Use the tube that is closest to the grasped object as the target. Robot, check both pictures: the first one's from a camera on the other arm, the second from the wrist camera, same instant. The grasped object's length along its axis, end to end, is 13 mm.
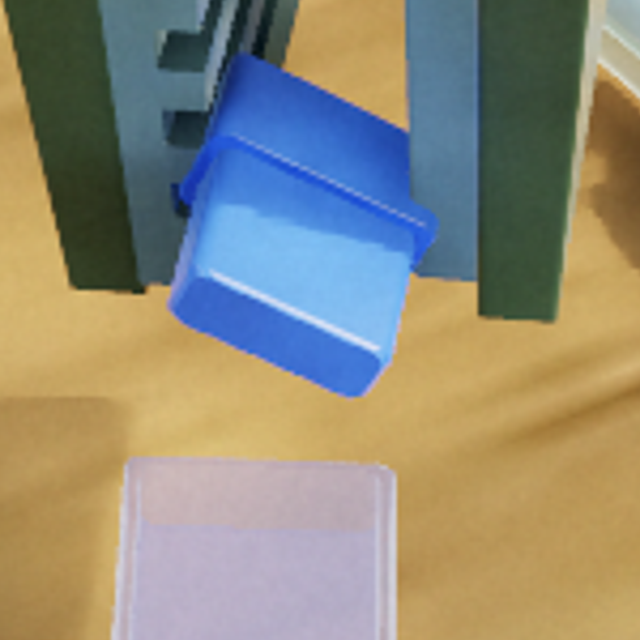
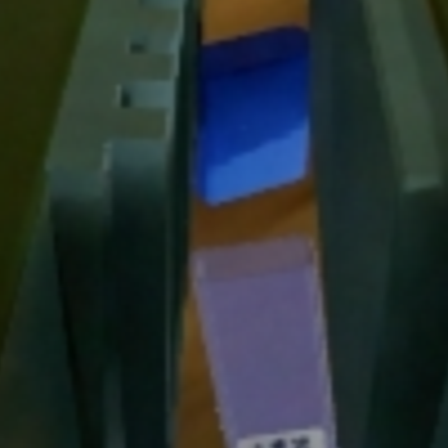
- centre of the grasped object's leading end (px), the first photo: (278, 338)
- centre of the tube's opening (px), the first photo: (259, 498)
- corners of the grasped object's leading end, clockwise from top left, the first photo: (192, 265), (396, 359), (360, 408), (159, 318)
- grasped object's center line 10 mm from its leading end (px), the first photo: (316, 174)
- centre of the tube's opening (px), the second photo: (252, 259)
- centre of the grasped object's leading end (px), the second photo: (247, 181)
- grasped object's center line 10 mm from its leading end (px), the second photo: (252, 78)
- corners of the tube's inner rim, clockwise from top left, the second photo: (196, 252), (305, 237), (311, 265), (198, 281)
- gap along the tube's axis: 8.7 mm
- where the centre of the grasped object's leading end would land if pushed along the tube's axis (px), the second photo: (259, 258)
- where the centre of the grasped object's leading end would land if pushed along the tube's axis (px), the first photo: (273, 498)

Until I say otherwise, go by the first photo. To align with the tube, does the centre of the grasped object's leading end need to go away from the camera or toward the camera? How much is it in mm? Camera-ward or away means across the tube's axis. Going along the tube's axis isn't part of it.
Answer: away, 0.1 mm

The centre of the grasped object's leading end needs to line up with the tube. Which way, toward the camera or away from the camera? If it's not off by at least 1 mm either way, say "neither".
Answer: neither

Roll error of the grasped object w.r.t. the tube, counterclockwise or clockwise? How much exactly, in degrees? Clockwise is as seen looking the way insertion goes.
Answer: counterclockwise, 23°

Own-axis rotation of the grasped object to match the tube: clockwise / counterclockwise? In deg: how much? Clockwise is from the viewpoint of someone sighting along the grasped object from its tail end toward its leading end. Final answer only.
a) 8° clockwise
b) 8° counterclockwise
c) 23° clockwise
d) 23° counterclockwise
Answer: c

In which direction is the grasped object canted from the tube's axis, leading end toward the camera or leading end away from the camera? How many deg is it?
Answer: 0°

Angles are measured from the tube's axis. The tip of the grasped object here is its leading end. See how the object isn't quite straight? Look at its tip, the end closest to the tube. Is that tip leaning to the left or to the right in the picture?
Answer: Left

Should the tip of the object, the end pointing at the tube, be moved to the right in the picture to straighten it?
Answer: Yes

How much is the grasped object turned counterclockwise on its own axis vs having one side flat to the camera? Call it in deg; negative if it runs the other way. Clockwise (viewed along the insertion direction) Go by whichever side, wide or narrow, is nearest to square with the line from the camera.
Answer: 15
